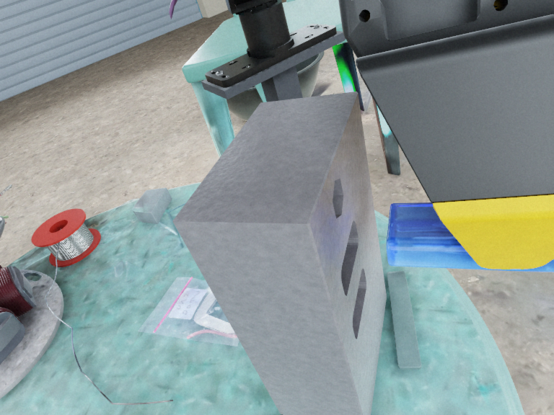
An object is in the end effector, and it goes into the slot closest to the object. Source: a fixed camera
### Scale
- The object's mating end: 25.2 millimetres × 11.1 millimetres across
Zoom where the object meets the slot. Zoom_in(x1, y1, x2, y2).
zoom_in(300, 130, 500, 330)
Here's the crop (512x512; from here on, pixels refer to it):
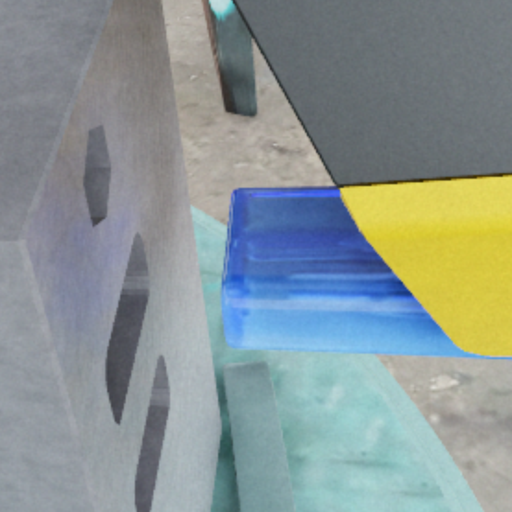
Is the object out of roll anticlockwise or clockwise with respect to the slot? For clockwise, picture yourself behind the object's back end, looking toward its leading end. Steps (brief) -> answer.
Across its leading end, its midline runs from (223, 231) to (232, 295)
Matched to the slot, that would run from (223, 234) to (232, 293)
So it's rolled about 5° clockwise
Final answer: clockwise
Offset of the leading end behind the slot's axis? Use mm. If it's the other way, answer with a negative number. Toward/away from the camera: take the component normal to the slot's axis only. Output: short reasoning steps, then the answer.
Leading end at (228, 264), slot at (128, 322)
Gap along the axis ≈ 12.6 mm
Pushed straight in, it lands at (135, 261)
Its miss has a component of 5.2 px away from the viewer
Scale that way ≈ 1.61 px/mm
Offset = 5.2 / 1.61 = 3.2 mm
Final answer: 3.2
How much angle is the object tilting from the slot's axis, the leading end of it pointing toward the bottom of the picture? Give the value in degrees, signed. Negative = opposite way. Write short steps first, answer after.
Leading end at (228, 264)
10 mm back along its center line: (306, 264)
If it were straight, that would be at (306, 266)
The difference has a component of 2.2 px toward the top of the picture
At about 7.6 px/mm, that's 2.2 / 7.6 = 0.3 mm
Its back end leans asin(0.3 / 10) = 2° that way, so its leading end points toward the bottom of the picture
Final answer: 2
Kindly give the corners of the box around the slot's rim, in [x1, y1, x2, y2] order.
[105, 233, 149, 424]
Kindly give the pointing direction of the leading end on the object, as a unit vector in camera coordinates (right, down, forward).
[-0.92, 0.03, 0.40]
